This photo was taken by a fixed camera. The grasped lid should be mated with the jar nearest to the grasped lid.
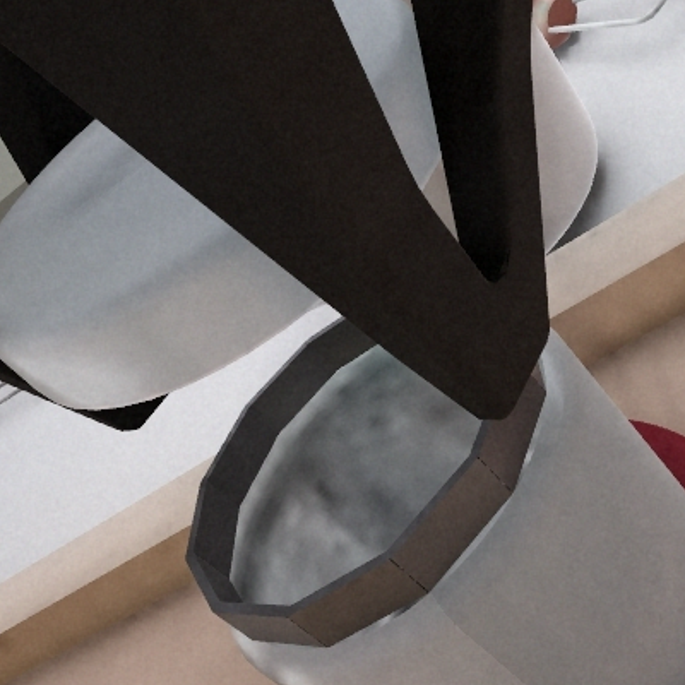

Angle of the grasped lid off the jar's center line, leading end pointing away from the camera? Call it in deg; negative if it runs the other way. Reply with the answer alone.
8

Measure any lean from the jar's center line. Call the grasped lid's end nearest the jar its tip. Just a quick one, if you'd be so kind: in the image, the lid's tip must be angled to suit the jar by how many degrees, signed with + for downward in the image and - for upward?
-4°

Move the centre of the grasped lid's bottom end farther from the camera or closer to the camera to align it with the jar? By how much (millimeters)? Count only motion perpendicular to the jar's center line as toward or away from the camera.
closer, 3.7 mm
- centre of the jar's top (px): [341, 425]
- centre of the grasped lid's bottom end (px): [232, 206]
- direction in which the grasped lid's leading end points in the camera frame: [0.48, 0.67, 0.57]
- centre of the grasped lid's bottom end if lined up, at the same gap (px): [177, 272]
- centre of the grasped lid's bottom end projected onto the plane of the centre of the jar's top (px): [384, 361]
